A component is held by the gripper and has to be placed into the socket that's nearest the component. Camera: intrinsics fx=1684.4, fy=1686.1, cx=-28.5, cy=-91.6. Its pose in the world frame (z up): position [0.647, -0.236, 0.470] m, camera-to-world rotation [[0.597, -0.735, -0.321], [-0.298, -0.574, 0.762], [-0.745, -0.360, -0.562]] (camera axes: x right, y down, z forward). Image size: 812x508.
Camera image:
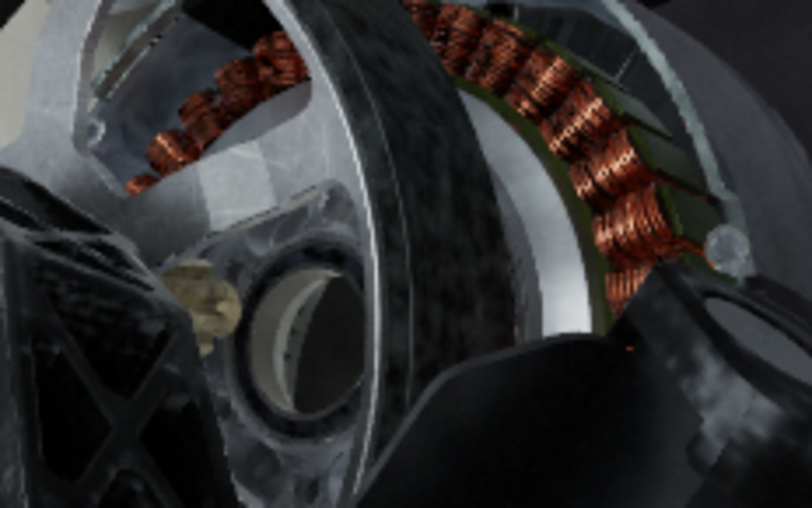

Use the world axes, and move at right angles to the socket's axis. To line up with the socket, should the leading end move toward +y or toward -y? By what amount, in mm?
9 mm -y
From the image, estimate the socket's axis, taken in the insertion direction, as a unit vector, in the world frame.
[0.00, 0.00, -1.00]
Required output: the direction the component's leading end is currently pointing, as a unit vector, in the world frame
[0.12, 0.15, -0.98]
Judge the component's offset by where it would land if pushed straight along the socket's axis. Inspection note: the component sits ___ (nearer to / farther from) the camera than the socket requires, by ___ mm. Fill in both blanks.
Farther from, 11 mm
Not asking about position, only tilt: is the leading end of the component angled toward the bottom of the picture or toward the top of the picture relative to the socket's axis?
Up
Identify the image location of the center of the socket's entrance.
(306, 339)
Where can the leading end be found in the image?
(219, 308)
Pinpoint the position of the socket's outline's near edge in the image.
(363, 358)
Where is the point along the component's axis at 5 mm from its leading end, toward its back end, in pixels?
(188, 306)
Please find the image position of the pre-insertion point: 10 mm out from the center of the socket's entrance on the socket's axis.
(244, 318)
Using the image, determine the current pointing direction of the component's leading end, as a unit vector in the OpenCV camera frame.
[0.76, 0.18, 0.63]
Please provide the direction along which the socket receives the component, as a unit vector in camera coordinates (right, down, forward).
[0.74, 0.36, 0.56]
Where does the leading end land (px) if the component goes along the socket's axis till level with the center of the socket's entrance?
(233, 313)
